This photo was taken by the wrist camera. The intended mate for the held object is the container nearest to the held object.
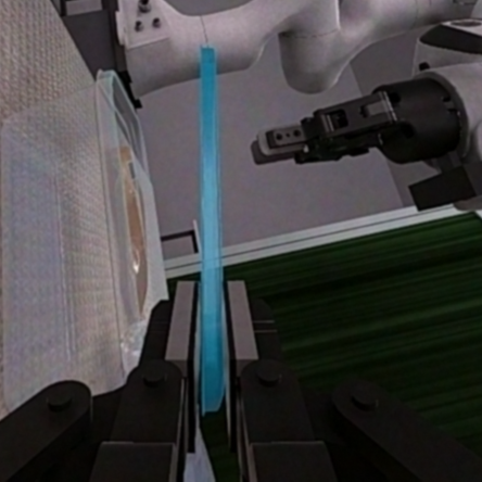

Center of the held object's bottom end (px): (201, 217)
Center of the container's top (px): (146, 229)
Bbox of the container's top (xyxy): [111, 73, 175, 425]
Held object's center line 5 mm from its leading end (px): (212, 217)
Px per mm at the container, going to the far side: 0.2
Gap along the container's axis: 28 mm
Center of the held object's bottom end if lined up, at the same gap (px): (201, 217)
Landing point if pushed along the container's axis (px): (142, 229)
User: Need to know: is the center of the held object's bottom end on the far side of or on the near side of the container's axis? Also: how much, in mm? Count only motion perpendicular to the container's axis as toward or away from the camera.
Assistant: Unclear from this view: probably between 24 mm to the near side and 5 mm to the near side. I'd look again from closer, or from another side.
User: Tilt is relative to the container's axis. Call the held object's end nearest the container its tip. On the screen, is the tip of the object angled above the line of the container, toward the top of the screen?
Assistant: Yes
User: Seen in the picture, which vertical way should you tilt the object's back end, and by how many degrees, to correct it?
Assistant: Up, 11°
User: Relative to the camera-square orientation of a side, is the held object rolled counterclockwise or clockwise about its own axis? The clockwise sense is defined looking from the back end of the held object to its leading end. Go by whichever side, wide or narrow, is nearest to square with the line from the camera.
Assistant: Clockwise
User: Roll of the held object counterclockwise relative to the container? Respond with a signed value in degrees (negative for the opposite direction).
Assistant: -17
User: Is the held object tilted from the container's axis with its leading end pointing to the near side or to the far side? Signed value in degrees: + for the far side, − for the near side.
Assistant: 0
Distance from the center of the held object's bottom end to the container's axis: 13 mm
